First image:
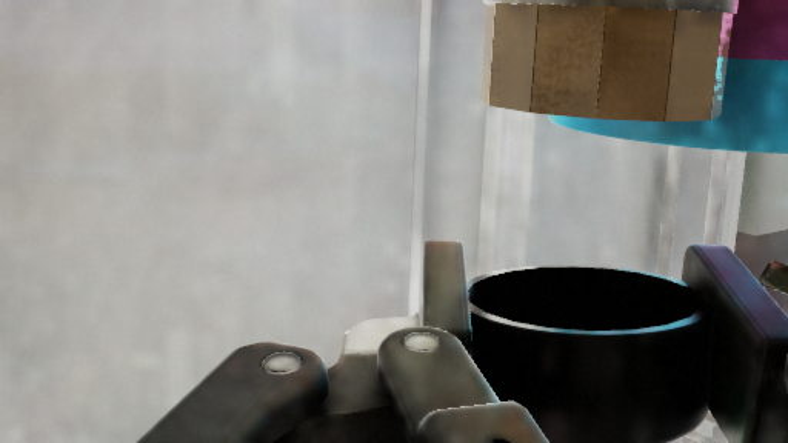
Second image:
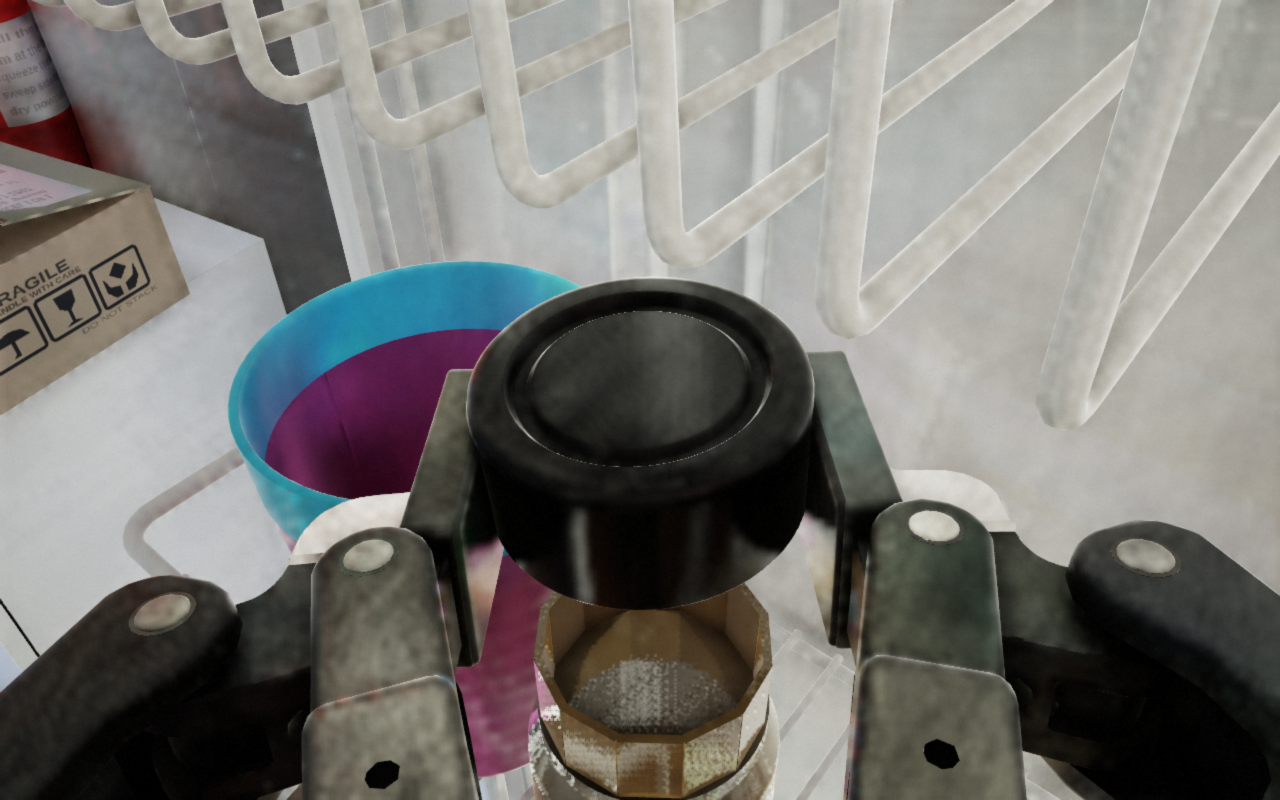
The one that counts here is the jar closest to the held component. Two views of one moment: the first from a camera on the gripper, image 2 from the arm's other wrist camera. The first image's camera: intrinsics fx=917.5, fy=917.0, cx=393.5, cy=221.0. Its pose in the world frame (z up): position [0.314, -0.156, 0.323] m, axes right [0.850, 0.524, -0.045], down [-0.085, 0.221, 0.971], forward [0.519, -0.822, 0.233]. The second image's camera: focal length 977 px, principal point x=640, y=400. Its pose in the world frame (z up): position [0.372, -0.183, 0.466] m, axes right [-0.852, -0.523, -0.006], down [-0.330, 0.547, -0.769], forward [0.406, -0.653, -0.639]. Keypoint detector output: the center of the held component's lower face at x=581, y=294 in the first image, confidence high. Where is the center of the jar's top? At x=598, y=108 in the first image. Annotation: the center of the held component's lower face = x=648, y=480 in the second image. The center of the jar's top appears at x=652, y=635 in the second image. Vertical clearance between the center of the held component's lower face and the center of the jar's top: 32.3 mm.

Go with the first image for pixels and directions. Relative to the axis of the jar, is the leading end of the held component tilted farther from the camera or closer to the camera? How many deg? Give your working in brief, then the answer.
Leading end at x=581, y=294
10 mm back along its center line: x=580, y=350
If it were straight, that would be at x=576, y=349
The difference has a component of 0.4 px closer to the camera
At about 2.01 px/mm, that's 0.4 / 2.01 = 0.2 mm
Its back end leans asin(0.2 / 10) = 1° that way, so its leading end points farther from the camera
=> Farther, 1°
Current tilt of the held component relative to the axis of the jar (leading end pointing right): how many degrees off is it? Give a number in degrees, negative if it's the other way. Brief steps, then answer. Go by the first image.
Leading end at x=581, y=294
10 mm back along its center line: x=580, y=350
If it were straight, that would be at x=576, y=349
The difference has a component of 4.0 px right
At about 5.85 px/mm, that's 4.0 / 5.85 = 0.7 mm
Its back end leans asin(0.7 / 10) = 4° that way, so its leading end points left
=> -4
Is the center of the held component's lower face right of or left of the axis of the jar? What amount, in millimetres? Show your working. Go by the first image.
Leading end at x=581, y=294, jar at x=598, y=108
Gap along the axis ≈ 32.3 mm
Pushed straight on, it lands at x=599, y=107
Its miss has a component of 0.9 px right
Scale that way ≈ 6.26 px/mm
Offset = 0.9 / 6.26 = 0.1 mm
=> Right, 0.1 mm
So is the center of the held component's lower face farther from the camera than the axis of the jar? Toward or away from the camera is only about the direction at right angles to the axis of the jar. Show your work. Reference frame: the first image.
The first image: leading end at x=581, y=294, jar at x=598, y=108
The second image: leading end at x=648, y=480, jar at x=652, y=635
Let g be the gap along the axis, d the offset away from the first image's camera, and s the offset to the right in the first image
s ≈ 0.2 mm
In the first image it looks 32.0 mm out along the axis: 0.99 g - 0.1 d = 32.0
In the second image it looks 20.8 mm out along the axis: 0.6 g + 0.78 d - 0.19 s = 20.8
Solving: g = 32.5 mm, d = 1.7 mm
=> Yes
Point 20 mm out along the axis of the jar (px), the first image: x=587, y=227
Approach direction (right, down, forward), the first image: [0.04, -0.97, -0.23]
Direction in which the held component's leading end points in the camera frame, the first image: [-0.02, -0.98, -0.20]
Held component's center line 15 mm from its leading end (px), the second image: x=641, y=400
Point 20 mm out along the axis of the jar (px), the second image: x=652, y=550
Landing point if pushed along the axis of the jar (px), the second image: x=648, y=626
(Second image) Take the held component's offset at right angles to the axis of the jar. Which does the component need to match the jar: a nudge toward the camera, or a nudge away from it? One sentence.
It needs a nudge toward the camera.
